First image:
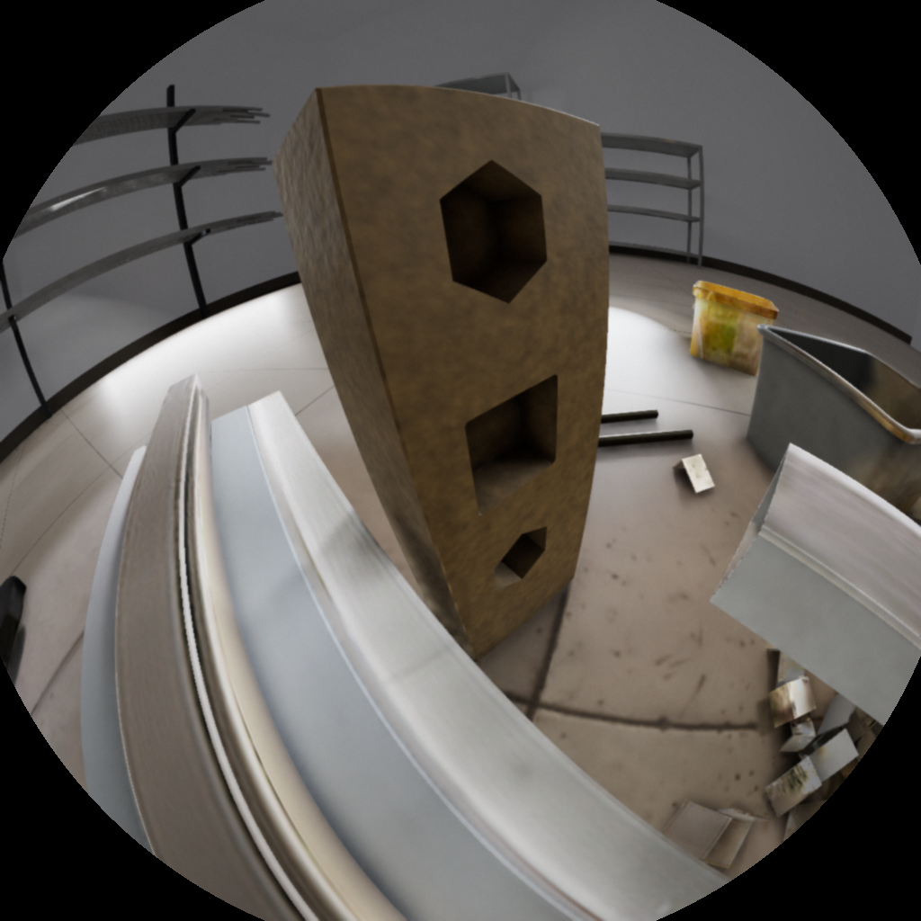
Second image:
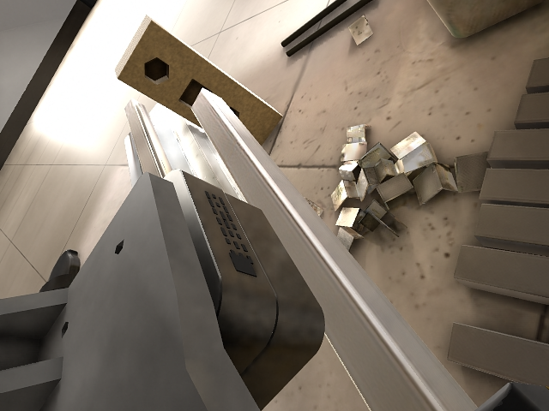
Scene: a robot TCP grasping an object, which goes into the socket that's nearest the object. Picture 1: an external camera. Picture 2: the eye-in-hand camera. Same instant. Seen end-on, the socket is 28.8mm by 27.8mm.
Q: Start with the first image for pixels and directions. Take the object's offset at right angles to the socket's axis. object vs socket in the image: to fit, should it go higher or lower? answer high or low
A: low
